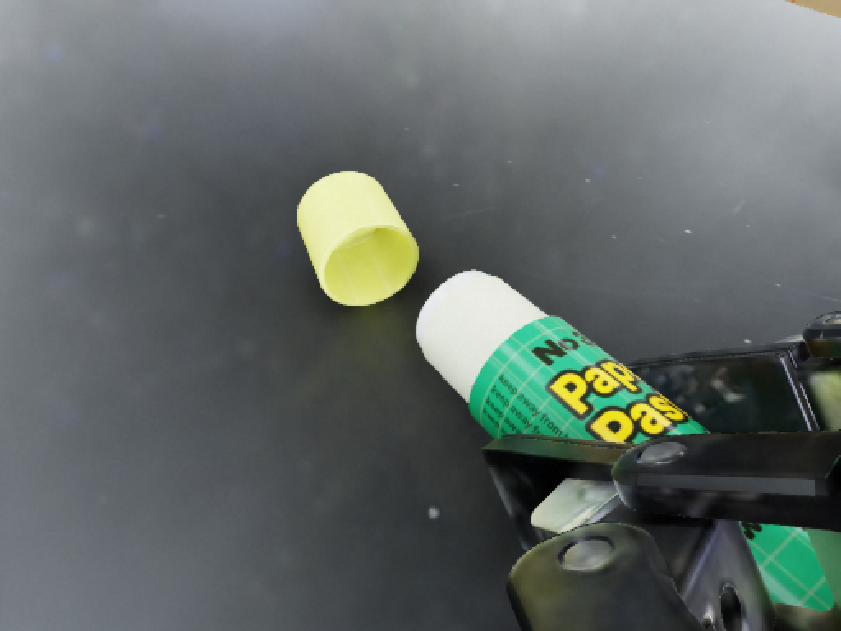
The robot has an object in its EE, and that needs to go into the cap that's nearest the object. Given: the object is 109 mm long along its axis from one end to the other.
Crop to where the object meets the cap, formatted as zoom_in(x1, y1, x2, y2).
zoom_in(250, 30, 710, 490)
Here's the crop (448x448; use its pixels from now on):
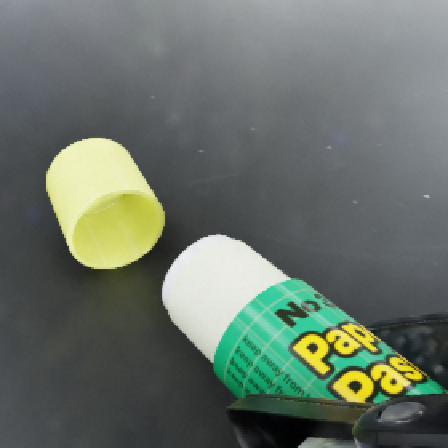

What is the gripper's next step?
Tilt the object's tail end 14° to the left, pivoting on its leading end. Move the object 14 mm to the left and 2 mm away from the viewer. Then slide it straight in.

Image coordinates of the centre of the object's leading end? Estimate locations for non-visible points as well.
(199, 274)

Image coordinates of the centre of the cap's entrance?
(117, 231)

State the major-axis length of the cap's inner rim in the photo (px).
93 px

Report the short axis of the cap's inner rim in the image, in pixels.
67 px

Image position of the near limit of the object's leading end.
(186, 246)

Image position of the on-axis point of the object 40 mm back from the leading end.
(312, 376)

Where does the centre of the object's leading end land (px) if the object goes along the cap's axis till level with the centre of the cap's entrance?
(157, 204)

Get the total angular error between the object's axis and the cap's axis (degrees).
14°
